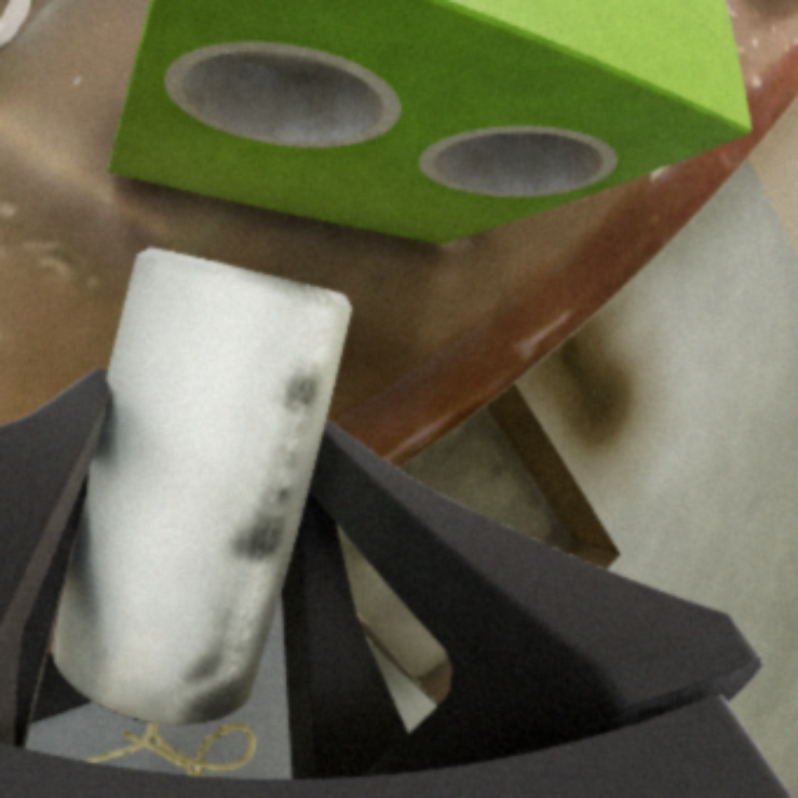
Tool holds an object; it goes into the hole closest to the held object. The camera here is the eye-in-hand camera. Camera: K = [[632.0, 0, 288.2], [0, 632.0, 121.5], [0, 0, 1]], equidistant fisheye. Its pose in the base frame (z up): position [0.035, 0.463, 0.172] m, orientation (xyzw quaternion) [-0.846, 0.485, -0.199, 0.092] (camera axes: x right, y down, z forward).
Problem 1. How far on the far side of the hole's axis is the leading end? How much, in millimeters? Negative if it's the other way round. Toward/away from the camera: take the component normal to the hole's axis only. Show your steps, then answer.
Leading end at (246, 273), hole at (281, 102)
Gap along the axis ≈ 29.8 mm
Pushed straight in, it lands at (272, 99)
Its miss has a component of 1.9 px to the near side
Scale that way ≈ 2.44 px/mm
Offset = 1.9 / 2.44 = 0.8 mm
Answer: -0.8
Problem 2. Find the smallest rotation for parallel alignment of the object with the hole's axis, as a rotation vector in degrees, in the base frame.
[-3, 7, 4]
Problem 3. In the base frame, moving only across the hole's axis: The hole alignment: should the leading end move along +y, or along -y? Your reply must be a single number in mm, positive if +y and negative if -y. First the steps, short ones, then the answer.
Move right ≈ 1.6 mm, along [0.34, -0.93, 0.17]
Move to the far side ≈ 0.8 mm, along [0.06, -0.16, -0.99]
y: 1.6 × -0.93 + 0.8 × -0.16 = -1.6 mm
Answer: -1.6
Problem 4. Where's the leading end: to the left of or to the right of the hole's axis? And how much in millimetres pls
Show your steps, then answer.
Leading end at (246, 273), hole at (281, 102)
Gap along the axis ≈ 29.8 mm
Pushed straight in, it lands at (272, 99)
Its miss has a component of 9.1 px left
Scale that way ≈ 5.87 px/mm
Offset = 9.1 / 5.87 = 1.6 mm
Answer: 1.6 mm left
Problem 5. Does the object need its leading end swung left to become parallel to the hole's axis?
Yes
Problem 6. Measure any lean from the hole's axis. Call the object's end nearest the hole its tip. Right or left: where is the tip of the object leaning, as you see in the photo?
right
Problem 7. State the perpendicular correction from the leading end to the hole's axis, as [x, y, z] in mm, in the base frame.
[0.6, -1.6, -0.5]
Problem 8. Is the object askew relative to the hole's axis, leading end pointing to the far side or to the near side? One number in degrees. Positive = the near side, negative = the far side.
+7
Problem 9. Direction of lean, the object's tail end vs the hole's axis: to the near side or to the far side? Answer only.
Far side
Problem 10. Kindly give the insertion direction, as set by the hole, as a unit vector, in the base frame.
[0.94, 0.34, 0.00]
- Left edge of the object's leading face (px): (141, 246)
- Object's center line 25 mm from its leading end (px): (209, 427)
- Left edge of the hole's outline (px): (181, 87)
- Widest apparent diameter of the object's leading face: 219 px
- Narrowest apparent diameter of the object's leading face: 7 px
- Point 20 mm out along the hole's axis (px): (264, 215)
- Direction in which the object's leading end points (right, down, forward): [0.22, -0.93, 0.28]
